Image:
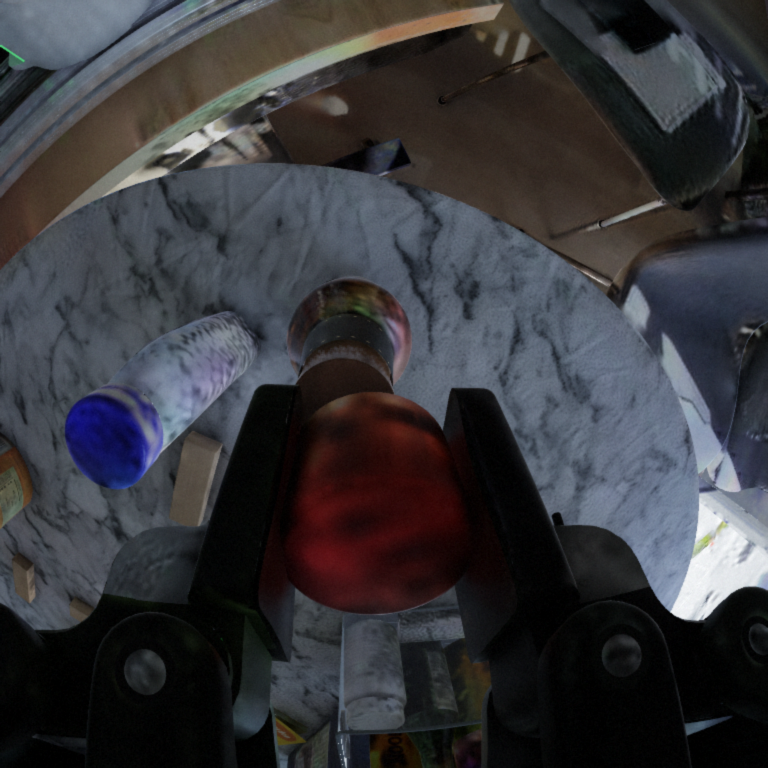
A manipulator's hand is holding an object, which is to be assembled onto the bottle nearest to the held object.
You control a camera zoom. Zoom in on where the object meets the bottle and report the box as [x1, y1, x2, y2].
[210, 330, 500, 620]
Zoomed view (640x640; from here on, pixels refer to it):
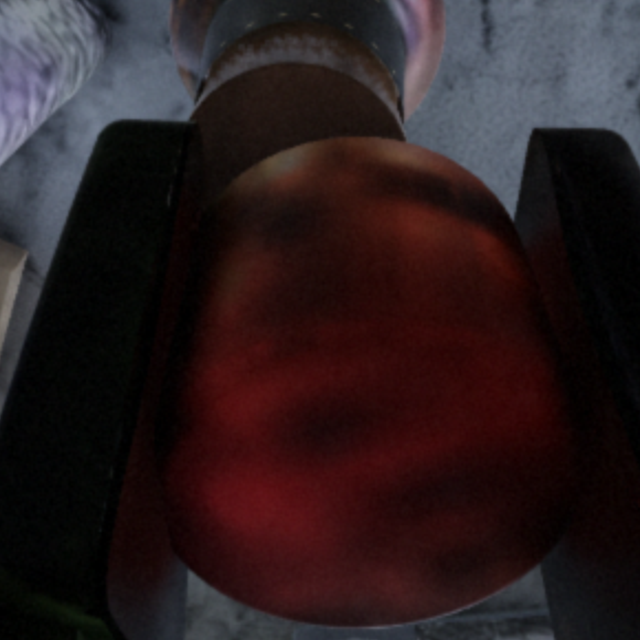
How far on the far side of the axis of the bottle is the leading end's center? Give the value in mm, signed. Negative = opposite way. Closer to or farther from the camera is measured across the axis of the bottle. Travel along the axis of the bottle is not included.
3.7
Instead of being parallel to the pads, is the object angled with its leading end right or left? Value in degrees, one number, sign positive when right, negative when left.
-1
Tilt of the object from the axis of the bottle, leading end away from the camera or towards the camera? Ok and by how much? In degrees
Towards, 6°
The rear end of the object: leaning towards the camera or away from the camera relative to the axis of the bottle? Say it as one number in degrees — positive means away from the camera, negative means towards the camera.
6
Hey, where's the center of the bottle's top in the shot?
[293, 181]
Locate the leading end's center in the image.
[354, 295]
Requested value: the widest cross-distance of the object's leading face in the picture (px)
344 px
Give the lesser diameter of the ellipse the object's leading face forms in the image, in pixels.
286 px
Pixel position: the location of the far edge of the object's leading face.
[352, 424]
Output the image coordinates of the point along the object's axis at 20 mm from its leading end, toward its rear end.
[372, 494]
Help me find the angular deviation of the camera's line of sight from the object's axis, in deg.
34°
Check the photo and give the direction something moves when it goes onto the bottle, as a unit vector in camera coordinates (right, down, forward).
[-0.07, -0.28, 0.96]
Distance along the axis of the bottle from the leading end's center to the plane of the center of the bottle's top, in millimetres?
14.6 mm
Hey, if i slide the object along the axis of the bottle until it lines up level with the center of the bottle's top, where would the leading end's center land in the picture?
[348, 219]
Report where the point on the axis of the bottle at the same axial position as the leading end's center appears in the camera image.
[287, 251]
